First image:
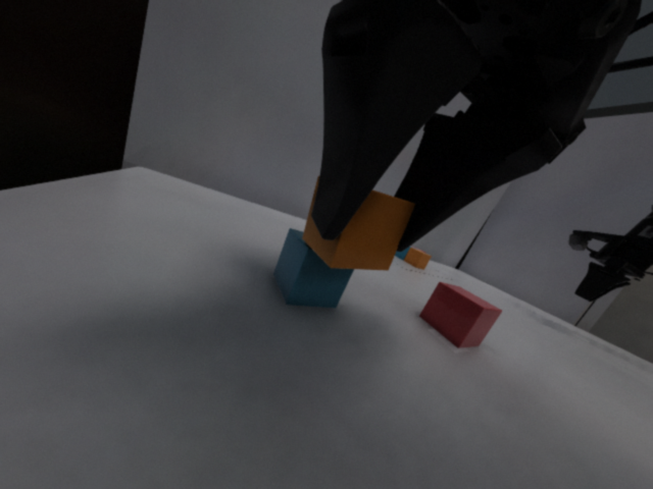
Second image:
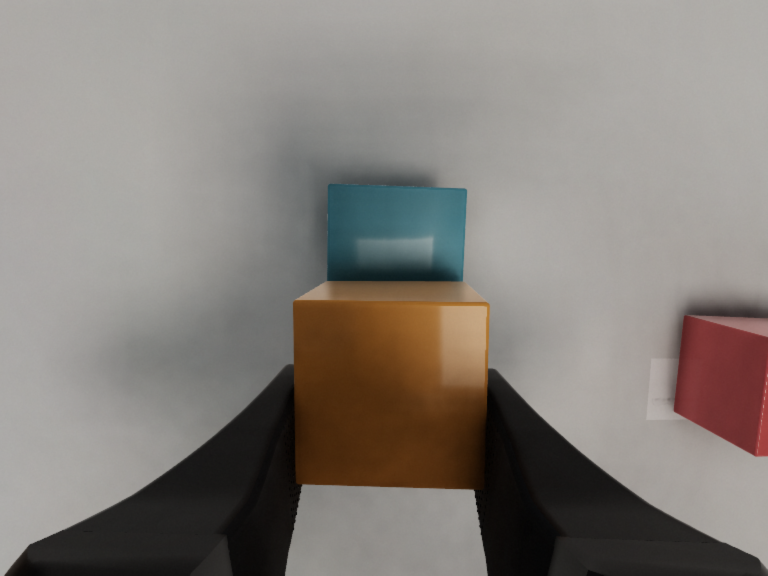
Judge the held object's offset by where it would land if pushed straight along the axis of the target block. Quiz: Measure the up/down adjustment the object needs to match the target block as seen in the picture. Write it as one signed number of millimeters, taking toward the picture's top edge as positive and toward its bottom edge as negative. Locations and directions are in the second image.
+26.9 mm
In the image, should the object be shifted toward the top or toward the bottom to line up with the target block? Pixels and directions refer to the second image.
Toward the top
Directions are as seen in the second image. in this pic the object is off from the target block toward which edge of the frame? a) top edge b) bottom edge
b
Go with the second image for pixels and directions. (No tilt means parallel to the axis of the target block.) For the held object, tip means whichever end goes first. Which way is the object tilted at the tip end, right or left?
Right
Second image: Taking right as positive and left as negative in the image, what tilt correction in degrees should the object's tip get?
-8°
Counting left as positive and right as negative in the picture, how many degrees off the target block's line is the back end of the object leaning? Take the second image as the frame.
8°
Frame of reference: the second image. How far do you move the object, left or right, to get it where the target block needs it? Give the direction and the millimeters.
1.0 mm right
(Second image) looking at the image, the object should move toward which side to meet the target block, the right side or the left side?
the right side
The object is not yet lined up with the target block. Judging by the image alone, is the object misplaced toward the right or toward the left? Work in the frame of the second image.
Toward the left
